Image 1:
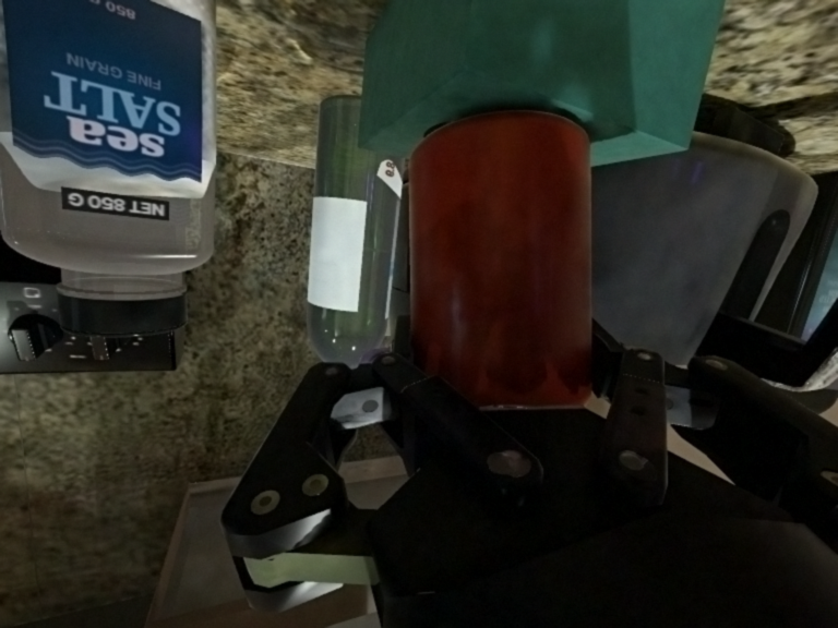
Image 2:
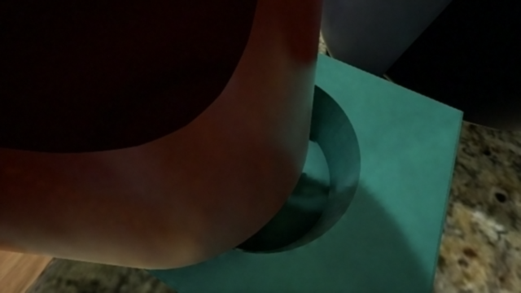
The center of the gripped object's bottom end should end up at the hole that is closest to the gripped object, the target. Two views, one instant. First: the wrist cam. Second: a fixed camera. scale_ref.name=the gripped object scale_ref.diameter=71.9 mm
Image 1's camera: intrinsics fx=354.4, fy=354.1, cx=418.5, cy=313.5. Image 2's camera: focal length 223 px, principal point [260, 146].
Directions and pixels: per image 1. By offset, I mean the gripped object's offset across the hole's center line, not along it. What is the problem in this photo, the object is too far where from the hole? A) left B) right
A

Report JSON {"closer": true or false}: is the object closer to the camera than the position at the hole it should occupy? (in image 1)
{"closer": true}

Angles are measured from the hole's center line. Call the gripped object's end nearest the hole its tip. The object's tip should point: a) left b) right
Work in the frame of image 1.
b

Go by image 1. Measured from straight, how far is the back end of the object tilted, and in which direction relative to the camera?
8.8°, toward the camera

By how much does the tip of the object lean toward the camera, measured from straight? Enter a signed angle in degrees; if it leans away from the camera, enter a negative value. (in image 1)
-8.8°

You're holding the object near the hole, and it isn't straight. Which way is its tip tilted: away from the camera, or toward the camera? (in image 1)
away
